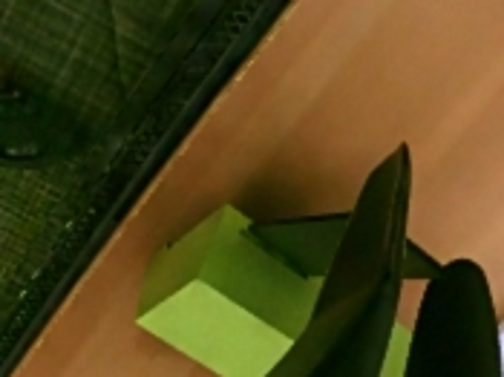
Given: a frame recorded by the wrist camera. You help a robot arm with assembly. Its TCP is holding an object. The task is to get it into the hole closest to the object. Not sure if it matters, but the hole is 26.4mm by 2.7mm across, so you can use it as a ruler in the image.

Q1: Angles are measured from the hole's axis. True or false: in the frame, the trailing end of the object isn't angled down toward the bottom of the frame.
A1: False
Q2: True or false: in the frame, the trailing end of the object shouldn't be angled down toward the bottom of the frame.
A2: True
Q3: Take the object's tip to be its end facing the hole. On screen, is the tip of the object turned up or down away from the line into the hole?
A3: up
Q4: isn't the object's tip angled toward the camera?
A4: no
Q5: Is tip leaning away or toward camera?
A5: away
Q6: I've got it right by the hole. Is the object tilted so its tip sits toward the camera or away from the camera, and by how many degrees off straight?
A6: Tip away from the camera, 24°
